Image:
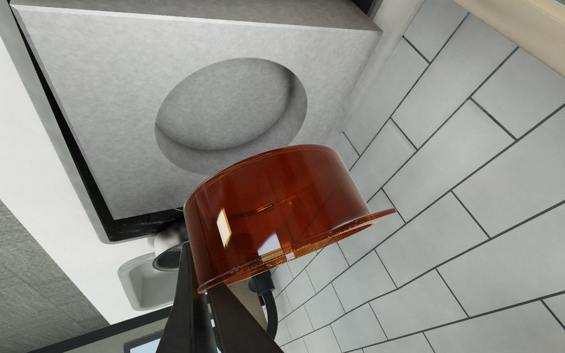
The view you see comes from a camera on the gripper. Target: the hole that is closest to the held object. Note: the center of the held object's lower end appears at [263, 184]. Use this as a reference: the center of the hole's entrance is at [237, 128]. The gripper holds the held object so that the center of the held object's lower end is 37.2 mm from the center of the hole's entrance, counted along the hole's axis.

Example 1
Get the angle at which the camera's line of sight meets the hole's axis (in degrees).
47°

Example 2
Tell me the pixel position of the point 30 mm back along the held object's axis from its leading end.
[284, 240]

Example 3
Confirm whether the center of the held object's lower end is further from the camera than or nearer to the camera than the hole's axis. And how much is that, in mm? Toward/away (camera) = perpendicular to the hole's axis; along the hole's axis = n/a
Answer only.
Further, 5 mm

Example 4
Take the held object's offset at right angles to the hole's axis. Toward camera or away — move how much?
5 mm toward the camera.

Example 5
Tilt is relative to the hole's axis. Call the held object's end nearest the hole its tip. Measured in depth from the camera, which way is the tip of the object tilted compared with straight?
Toward the camera

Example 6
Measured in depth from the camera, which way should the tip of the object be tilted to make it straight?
Away from the camera

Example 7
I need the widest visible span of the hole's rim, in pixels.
157 px

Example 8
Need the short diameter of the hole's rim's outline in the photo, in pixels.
111 px

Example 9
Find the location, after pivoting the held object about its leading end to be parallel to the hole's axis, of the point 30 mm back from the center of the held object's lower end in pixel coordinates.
[285, 236]

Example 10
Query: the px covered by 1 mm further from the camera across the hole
1.2

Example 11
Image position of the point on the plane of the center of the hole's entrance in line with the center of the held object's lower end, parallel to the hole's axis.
[241, 132]

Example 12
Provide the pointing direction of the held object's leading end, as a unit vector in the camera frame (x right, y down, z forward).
[-0.36, -0.88, 0.31]

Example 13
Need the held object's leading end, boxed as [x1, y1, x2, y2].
[183, 140, 335, 215]

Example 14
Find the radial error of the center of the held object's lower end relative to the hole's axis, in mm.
5 mm
